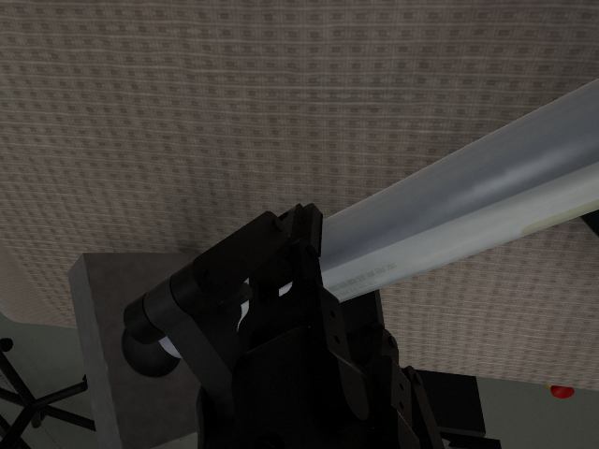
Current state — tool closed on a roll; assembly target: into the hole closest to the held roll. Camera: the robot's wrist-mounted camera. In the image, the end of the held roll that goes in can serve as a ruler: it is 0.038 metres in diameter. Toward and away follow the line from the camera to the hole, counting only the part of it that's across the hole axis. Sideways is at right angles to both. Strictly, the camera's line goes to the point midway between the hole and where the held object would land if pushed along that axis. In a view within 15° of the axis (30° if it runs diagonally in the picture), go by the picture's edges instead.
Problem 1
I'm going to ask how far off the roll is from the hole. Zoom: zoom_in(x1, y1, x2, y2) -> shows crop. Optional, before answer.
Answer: zoom_in(80, 270, 230, 420)
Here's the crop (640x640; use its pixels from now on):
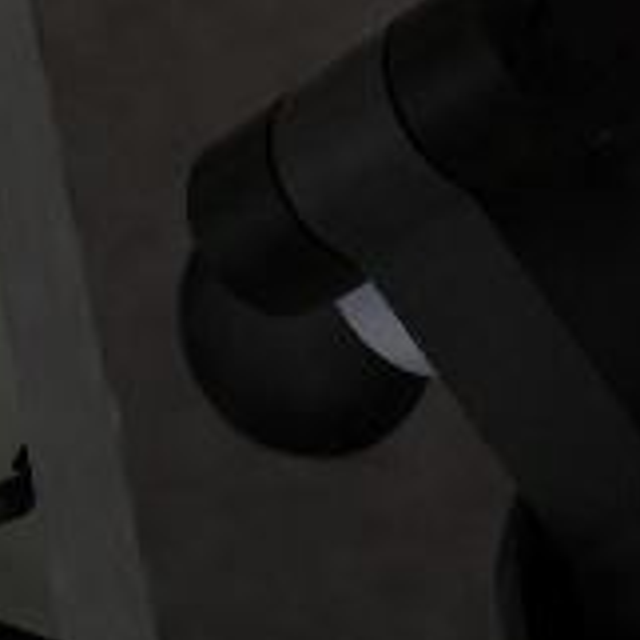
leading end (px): [430, 240]
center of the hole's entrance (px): [313, 317]
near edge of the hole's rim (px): [207, 401]
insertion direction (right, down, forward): [-0.65, 0.53, 0.54]
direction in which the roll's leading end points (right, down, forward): [-0.75, 0.39, 0.54]
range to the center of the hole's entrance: 28.5 cm
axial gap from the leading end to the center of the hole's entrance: 17.8 mm
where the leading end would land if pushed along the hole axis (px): [369, 289]
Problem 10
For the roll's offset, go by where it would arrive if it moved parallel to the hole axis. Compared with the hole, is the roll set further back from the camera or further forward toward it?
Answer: Further back
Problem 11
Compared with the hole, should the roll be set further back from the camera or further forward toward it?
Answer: Further forward
